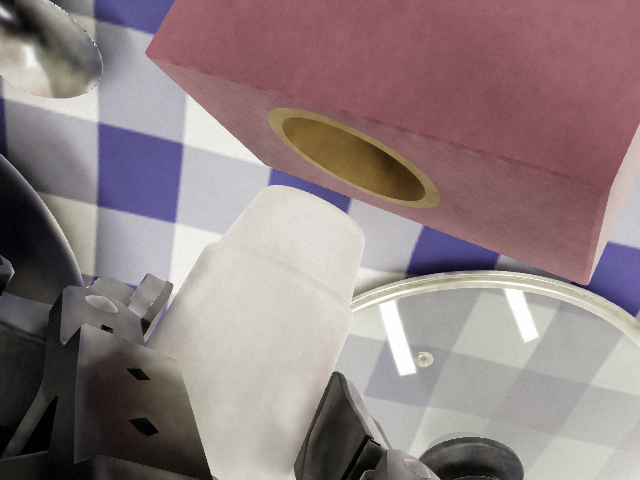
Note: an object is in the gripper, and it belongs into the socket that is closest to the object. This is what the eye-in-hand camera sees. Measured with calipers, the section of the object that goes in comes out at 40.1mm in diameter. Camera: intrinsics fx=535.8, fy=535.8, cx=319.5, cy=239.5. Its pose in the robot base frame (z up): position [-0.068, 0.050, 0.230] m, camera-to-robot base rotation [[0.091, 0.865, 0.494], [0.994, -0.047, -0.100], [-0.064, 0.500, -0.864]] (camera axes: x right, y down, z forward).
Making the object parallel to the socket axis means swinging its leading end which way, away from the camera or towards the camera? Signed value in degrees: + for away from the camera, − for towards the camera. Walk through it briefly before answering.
If it were straight, the object would be seen about 81° from end-on
It's seen about 74° from end-on
Its back end leans 81 - 74 = 7° towards the camera, so its leading end points away from the camera
Answer: -7

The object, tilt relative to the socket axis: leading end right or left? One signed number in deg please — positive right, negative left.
-1

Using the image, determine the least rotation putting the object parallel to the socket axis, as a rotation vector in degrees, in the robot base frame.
[4, 6, 0]

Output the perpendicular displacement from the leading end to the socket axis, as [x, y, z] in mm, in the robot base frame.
[3.1, 1.5, -2.3]

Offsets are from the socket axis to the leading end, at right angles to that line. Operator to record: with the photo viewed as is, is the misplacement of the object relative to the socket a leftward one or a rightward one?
Leftward

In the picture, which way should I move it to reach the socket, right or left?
right

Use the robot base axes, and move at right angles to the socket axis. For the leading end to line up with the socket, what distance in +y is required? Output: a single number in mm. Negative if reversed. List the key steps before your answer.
Move right ≈ 2.4 mm, along [0.49, 0.86, 0.15]
Move away from the camera ≈ 3.3 mm, along [0.56, -0.18, -0.81]
y: 2.4 × 0.86 + 3.3 × -0.18 = 1.5 mm
Answer: 1.5
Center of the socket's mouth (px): [352, 162]
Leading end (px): [315, 211]
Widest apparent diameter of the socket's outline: 160 px
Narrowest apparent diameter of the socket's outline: 44 px
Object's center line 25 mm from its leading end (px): [270, 301]
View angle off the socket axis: 74°
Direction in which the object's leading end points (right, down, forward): [0.43, -0.87, 0.24]
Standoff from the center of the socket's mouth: 16.4 mm
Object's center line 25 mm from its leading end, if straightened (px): [269, 300]
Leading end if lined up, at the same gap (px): [323, 217]
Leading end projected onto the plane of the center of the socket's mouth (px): [345, 154]
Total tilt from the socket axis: 7°
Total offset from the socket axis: 4.1 mm
